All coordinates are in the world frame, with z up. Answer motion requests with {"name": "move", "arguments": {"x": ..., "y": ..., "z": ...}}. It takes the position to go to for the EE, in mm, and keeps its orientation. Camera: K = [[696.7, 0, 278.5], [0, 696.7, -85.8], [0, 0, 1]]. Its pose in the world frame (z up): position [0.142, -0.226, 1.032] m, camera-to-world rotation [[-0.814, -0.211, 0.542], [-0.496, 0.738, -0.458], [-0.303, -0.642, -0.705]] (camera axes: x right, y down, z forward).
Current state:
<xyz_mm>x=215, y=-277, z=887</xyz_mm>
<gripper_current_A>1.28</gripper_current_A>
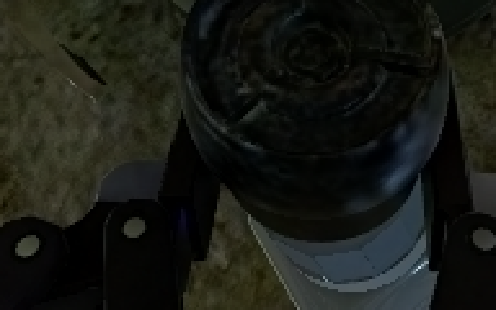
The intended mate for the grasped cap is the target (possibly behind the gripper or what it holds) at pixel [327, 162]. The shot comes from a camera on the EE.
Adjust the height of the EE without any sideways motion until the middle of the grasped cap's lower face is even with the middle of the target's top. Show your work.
Now at x=215, y=-277, z=887
Move by x=0, y=0, z=-6
x: 215 + 0 = 215
y: -277 + 0 = -277
z: 887 - 6 = 881
Final answer: {"name": "move", "arguments": {"x": 215, "y": -277, "z": 881}}
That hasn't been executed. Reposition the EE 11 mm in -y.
{"name": "move", "arguments": {"x": 215, "y": -288, "z": 887}}
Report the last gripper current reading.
1.28 A
